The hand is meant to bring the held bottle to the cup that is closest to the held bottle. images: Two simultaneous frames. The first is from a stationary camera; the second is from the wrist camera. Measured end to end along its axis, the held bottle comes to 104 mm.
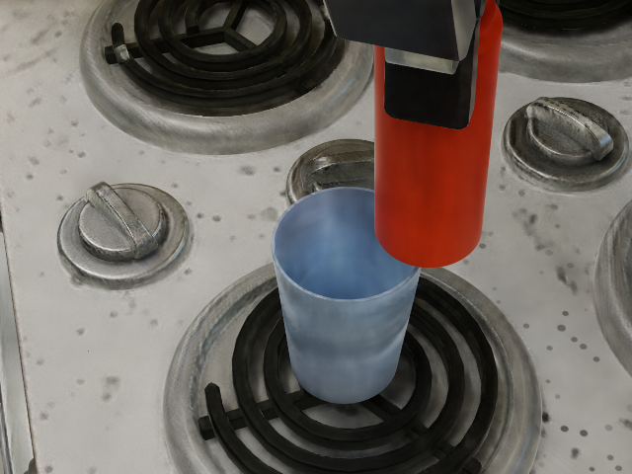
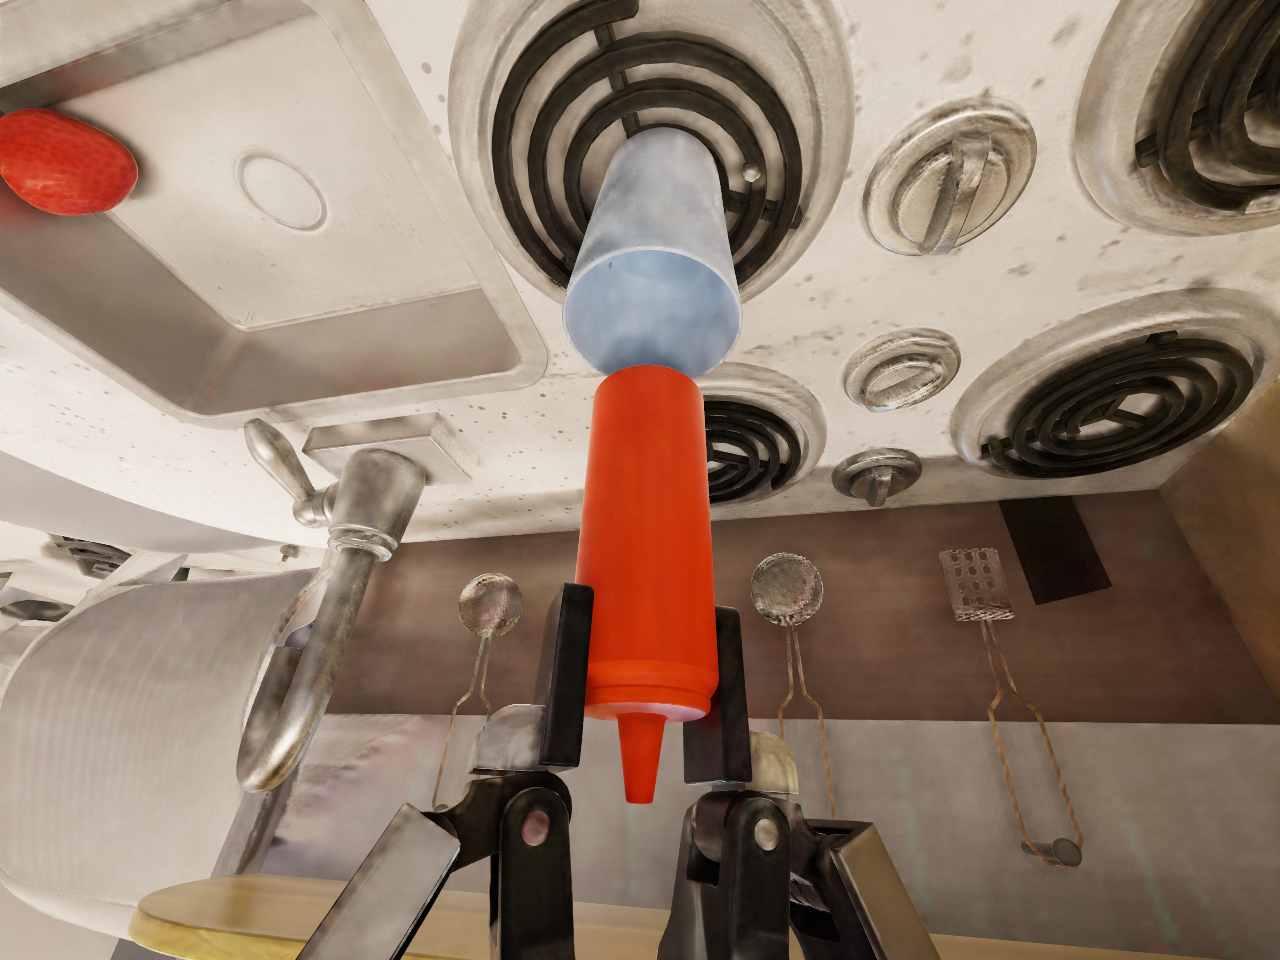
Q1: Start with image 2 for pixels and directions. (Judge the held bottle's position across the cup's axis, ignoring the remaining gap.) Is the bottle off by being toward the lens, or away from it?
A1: Away from the lens, 25 mm.
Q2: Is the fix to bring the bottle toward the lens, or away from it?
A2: Toward the lens, 25 mm.
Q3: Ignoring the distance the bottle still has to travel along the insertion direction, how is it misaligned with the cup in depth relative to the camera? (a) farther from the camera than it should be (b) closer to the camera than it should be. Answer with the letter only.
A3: a
